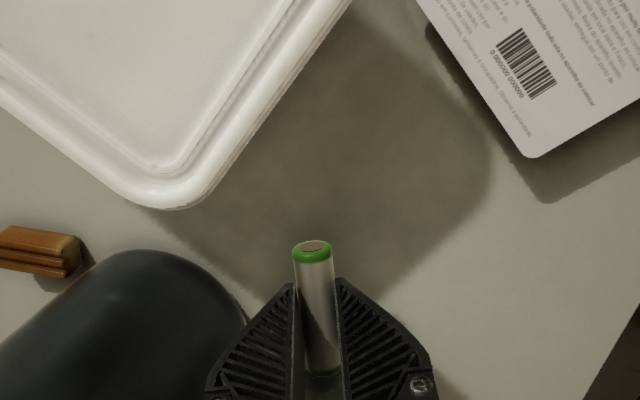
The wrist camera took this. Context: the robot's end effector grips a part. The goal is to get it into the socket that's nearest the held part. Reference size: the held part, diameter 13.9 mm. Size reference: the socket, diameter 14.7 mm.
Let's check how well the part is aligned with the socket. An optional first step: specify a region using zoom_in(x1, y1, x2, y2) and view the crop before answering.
zoom_in(210, 200, 410, 400)
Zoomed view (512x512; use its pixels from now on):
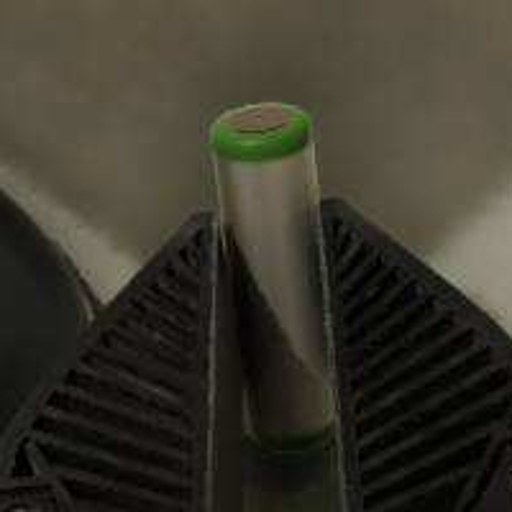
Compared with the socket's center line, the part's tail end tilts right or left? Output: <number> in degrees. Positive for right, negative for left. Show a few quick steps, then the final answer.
Leading end at (295, 432)
50 mm back along its center line: (259, 120)
If it were straight, that would be at (267, 139)
The difference has a component of 6.0 px left
At about 7.39 px/mm, that's 6.0 / 7.39 = 0.8 mm
Its tail end leans asin(0.8 / 50) = 1° that way, so its leading end points right
Final answer: -1
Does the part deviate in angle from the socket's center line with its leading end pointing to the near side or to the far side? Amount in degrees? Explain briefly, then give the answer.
Leading end at (295, 432)
50 mm back along its center line: (259, 120)
If it were straight, that would be at (267, 139)
The difference has a component of 22.2 px to the far side
At about 3.6 px/mm, that's 22.2 / 3.6 = 6.2 mm
Its tail end leans asin(6.2 / 50) = 7° that way, so its leading end points to the near side
Final answer: Near side, 7°
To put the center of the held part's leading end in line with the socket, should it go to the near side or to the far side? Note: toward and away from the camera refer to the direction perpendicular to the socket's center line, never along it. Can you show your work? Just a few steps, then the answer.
Leading end at (295, 432), socket at (283, 455)
Gap along the axis ≈ 0.8 mm
Pushed straight in, it lands at (296, 436)
Its miss has a component of 17.6 px to the far side
Scale that way ≈ 4.85 px/mm
Offset = 17.6 / 4.85 = 3.6 mm
Final answer: Near side
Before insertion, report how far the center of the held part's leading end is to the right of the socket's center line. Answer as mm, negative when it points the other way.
2.1
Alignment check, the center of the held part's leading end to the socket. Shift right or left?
Left
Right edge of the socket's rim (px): (334, 450)
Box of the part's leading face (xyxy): [251, 406, 340, 461]
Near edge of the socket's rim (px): (287, 493)
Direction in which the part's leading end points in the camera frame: [0.10, 0.95, 0.28]
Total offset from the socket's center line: 4.2 mm
